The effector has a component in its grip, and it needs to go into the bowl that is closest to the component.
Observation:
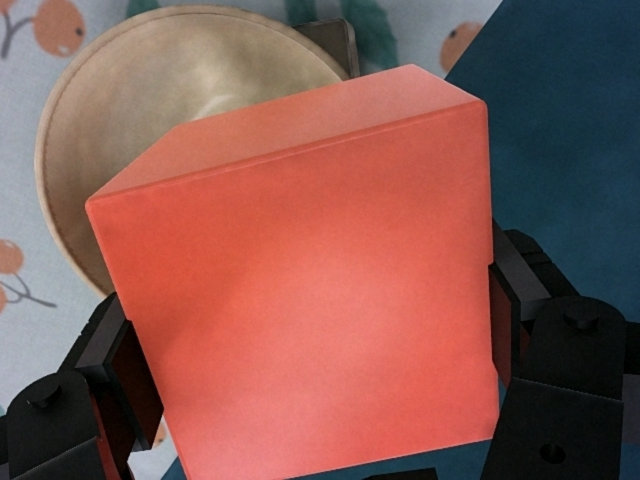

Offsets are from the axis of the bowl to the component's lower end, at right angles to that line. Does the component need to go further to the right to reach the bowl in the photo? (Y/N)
N
